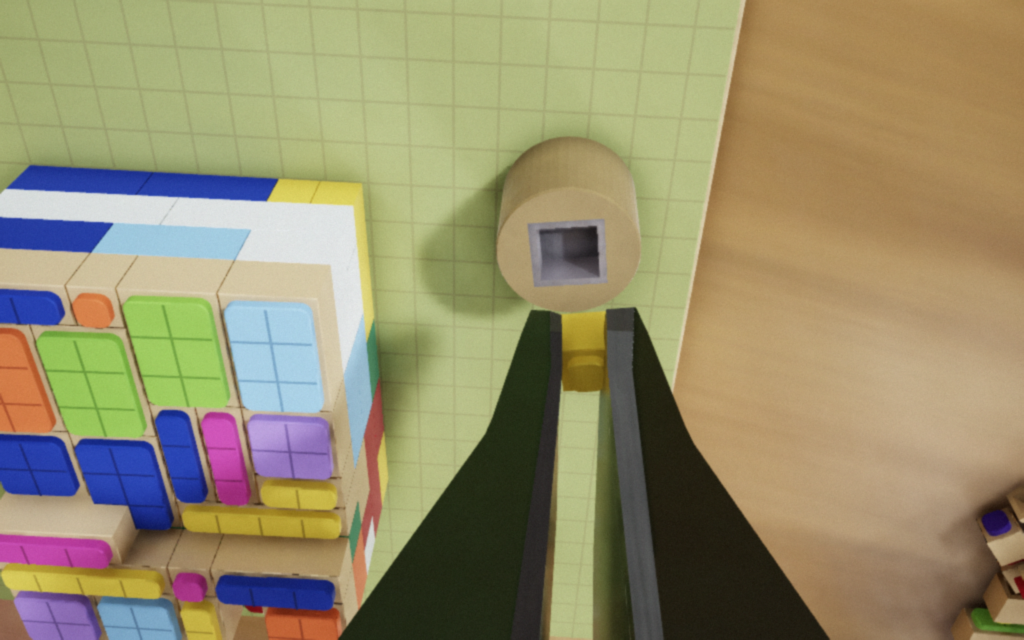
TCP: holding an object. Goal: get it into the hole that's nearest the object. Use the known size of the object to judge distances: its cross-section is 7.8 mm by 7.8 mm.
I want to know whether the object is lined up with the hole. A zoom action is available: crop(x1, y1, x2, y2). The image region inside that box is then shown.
crop(430, 130, 710, 410)
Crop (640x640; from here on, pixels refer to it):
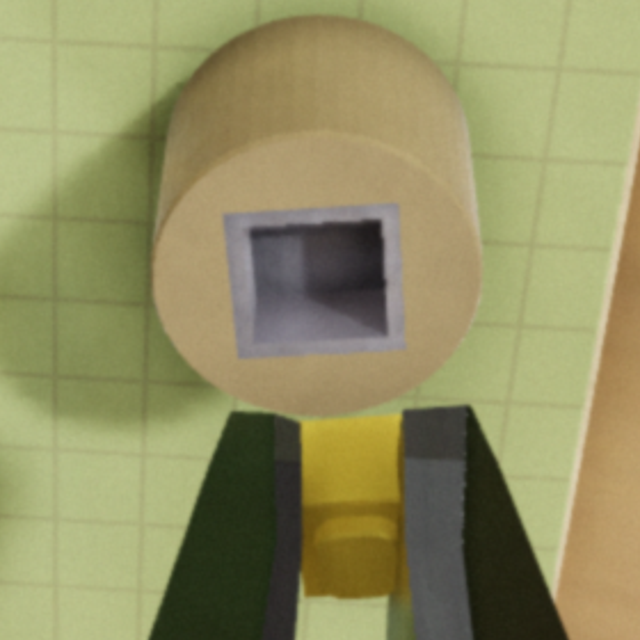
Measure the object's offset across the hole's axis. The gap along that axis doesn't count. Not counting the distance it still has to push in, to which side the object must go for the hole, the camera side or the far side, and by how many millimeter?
To the camera side, 3.8 mm.
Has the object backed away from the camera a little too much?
Yes
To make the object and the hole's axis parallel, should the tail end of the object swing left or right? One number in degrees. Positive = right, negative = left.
0.1
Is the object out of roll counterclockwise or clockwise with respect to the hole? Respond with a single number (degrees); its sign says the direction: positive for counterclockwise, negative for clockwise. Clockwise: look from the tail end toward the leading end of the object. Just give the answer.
1.3
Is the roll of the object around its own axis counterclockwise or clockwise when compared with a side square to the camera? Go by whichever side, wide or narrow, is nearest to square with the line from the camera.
counterclockwise
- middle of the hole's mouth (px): (316, 283)
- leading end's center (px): (356, 463)
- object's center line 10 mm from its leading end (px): (358, 554)
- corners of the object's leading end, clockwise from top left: (295, 421), (409, 413), (416, 504), (305, 511)
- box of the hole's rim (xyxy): [241, 219, 388, 344]
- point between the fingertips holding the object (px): (351, 562)
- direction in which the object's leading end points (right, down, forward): [0.06, -0.58, 0.81]
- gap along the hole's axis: 17.5 mm
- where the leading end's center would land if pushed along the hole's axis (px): (354, 325)
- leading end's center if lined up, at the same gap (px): (314, 419)
